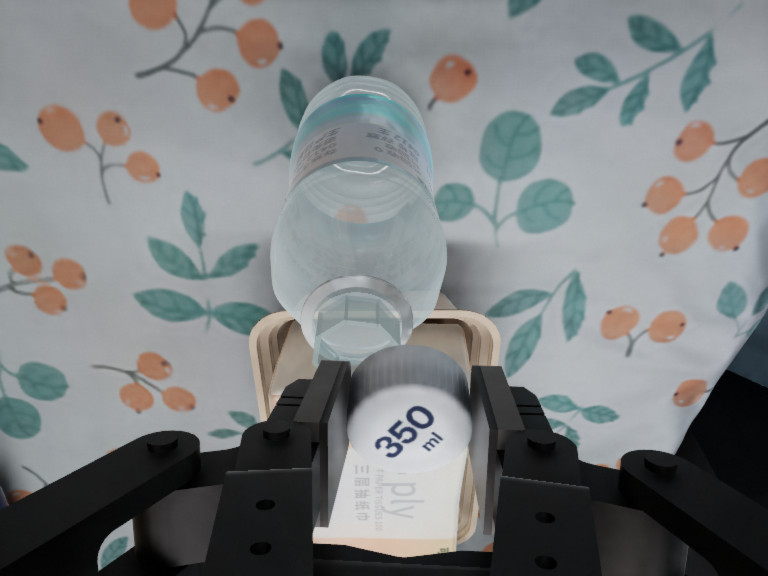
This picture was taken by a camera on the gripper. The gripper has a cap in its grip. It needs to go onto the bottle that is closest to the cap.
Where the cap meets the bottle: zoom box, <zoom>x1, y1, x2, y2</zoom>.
<zoom>210, 200, 560, 550</zoom>
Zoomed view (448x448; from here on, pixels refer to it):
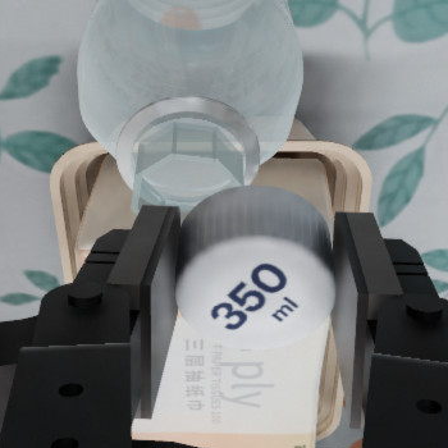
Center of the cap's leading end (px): [253, 243]
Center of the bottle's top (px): [187, 198]
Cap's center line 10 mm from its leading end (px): [255, 280]
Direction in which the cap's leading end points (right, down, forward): [0.00, -0.56, 0.83]
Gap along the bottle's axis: 15.0 mm
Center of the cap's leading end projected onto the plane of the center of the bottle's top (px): [250, 193]

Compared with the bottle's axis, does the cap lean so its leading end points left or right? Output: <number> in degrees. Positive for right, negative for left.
+1

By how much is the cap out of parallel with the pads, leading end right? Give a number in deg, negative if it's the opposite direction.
-3

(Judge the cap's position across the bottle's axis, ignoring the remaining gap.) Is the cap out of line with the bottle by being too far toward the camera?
Yes

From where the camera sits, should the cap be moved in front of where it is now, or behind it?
behind
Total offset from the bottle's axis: 13.4 mm
